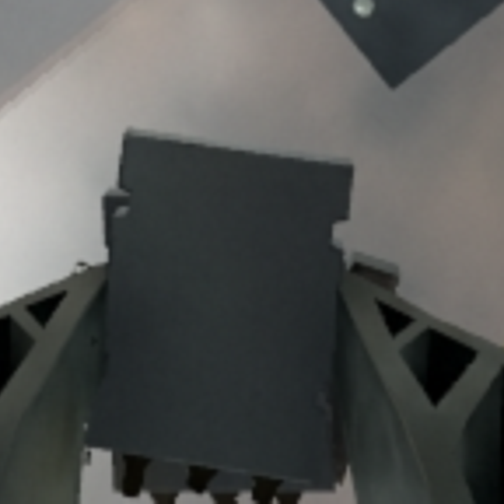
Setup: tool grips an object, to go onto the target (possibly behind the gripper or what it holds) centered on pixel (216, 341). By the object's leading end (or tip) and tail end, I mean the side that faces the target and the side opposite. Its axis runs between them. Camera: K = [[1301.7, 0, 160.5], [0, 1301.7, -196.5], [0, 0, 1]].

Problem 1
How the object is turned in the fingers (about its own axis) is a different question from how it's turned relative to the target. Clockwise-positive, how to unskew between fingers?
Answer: -7°
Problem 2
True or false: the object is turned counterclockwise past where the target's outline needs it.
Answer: False
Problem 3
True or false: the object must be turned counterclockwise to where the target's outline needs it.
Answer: True
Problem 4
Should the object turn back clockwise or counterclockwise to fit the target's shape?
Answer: counterclockwise
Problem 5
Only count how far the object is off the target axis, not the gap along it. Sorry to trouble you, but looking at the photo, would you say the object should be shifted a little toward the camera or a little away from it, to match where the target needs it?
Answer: away
